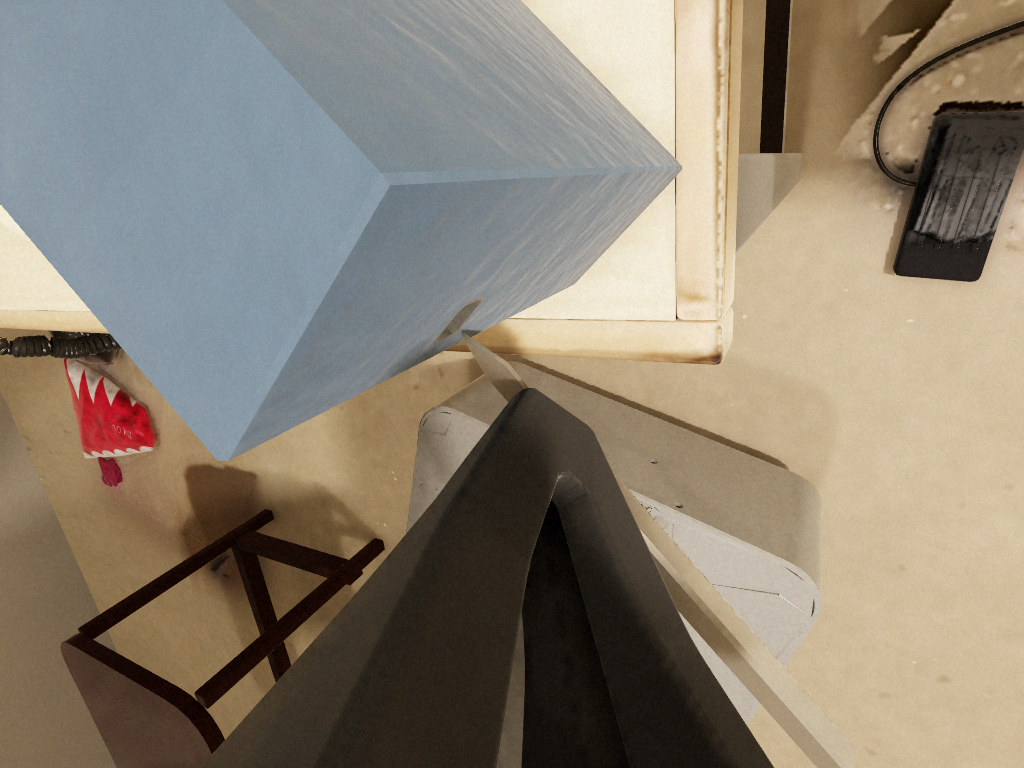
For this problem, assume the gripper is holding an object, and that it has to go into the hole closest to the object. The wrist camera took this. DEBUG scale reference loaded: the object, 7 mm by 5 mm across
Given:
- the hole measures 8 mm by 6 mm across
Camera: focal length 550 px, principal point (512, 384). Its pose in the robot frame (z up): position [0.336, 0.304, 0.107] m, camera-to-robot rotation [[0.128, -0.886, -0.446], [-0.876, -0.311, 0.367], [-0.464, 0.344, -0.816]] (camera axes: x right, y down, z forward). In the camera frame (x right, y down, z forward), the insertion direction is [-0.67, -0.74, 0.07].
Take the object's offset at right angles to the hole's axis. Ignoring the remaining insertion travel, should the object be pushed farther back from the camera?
No.
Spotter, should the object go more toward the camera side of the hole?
Yes
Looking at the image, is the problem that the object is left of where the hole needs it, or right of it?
It's left of it.
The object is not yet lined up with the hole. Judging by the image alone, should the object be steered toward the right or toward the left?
Toward the right
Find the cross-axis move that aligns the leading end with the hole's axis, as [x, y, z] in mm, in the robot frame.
[2.9, -1.9, 3.3]
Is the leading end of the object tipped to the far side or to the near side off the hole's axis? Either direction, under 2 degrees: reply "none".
Near side
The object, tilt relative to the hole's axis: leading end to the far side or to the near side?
Near side
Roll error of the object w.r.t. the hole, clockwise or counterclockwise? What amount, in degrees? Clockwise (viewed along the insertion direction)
Counterclockwise, 20 degrees
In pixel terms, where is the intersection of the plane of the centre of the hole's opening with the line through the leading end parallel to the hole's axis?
(458, 329)
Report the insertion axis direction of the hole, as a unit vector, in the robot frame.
[0.54, 0.84, 0.00]
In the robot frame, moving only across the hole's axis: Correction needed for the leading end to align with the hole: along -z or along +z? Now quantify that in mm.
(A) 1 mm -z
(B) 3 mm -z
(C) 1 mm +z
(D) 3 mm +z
D
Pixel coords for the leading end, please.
(463, 334)
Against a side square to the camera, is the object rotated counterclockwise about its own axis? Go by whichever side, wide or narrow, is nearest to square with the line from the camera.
No
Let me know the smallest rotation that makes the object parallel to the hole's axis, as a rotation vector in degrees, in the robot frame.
[-6, 4, 6]
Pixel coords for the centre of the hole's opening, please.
(459, 320)
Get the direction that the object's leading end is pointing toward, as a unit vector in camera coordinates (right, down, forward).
[-0.66, -0.75, -0.10]
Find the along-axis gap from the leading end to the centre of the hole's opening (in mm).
1 mm
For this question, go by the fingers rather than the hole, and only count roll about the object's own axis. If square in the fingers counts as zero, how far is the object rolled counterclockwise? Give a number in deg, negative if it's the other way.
19
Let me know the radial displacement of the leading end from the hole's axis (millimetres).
5 mm
